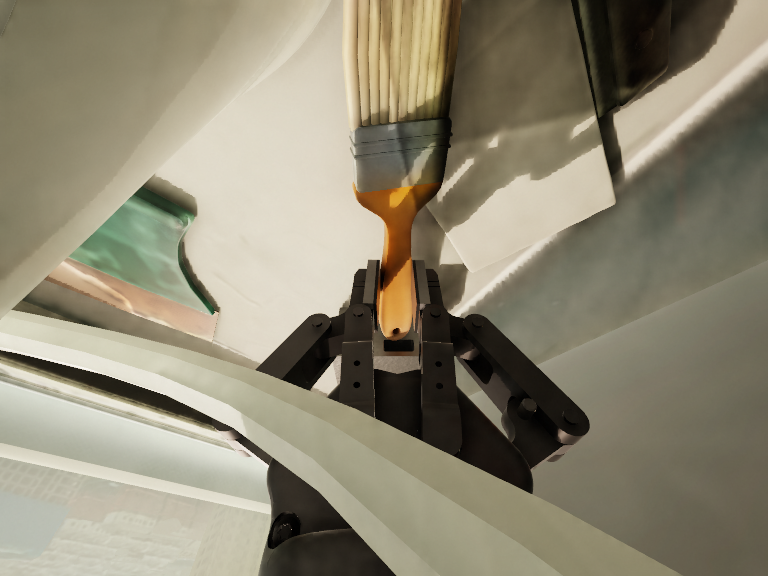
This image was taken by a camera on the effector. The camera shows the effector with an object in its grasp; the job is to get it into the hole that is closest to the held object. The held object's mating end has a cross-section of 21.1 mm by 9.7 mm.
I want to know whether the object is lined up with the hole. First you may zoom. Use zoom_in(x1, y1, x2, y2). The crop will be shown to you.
zoom_in(320, 240, 460, 380)
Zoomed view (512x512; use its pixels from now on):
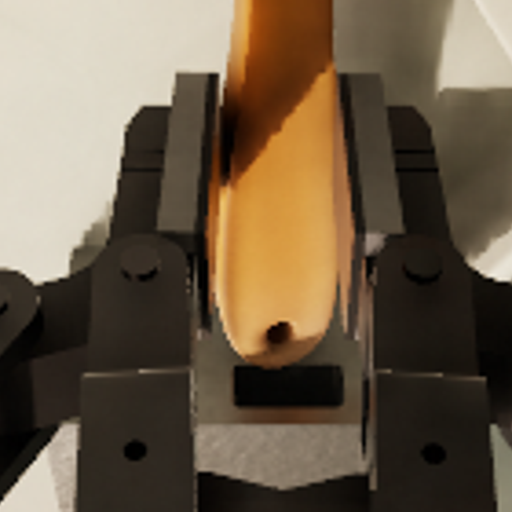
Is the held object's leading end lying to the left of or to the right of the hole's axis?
left
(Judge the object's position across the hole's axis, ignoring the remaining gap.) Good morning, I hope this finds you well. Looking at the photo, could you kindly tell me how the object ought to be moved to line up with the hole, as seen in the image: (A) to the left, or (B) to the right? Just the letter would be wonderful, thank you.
B
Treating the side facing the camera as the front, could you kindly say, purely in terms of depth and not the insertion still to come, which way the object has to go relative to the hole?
Toward the front
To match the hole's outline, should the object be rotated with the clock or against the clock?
with
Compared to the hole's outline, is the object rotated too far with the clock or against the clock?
against
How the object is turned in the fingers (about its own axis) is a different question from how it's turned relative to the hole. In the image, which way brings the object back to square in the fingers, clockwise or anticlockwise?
clockwise
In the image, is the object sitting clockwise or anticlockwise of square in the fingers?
anticlockwise
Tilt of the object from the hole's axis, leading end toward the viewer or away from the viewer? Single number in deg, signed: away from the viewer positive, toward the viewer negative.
3
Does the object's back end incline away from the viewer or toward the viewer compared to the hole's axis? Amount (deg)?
toward, 3°
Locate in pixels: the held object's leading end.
(275, 351)
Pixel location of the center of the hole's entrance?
(287, 385)
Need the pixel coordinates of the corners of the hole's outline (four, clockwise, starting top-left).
(230, 364), (342, 364), (345, 407), (230, 408)
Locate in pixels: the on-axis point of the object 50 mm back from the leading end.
(276, 168)
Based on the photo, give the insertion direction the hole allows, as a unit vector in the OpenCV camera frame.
[0.02, 0.75, 0.66]
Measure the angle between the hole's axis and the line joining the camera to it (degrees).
38°
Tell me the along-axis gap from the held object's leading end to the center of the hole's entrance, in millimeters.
1.1 mm
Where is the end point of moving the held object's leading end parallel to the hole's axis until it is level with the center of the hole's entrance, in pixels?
(275, 355)
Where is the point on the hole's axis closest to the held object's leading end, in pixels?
(287, 382)
